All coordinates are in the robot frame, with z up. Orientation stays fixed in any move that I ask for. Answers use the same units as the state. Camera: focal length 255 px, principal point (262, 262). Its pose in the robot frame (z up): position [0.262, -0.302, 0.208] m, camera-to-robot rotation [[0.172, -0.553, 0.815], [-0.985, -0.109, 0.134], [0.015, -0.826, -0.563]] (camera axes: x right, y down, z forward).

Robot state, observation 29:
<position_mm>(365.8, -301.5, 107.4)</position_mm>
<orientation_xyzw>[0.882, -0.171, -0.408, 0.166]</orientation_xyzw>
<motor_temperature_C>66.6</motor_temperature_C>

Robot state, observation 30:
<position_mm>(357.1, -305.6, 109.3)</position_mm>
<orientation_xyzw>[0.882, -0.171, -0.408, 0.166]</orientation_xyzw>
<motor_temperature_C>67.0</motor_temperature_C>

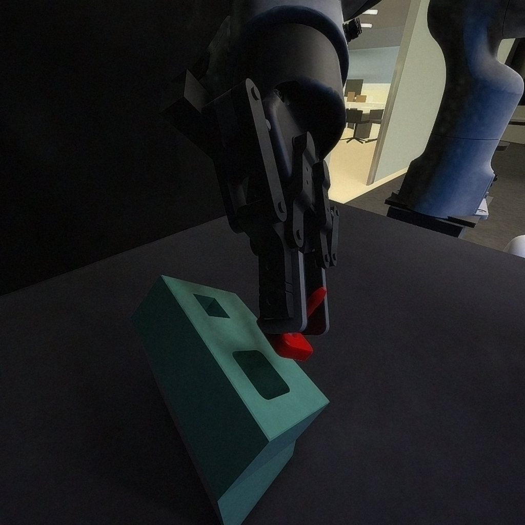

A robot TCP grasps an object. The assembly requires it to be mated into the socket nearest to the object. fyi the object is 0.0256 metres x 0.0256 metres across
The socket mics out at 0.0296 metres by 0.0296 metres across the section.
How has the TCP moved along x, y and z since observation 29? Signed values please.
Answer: (-8.7, -4.1, 1.9)

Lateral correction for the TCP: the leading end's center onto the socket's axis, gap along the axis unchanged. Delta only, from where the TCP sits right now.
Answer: (-2.3, -2.1, -0.1)

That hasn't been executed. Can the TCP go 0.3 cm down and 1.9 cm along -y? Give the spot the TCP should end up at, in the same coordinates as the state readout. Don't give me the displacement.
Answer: (357.1, -324.6, 106.3)
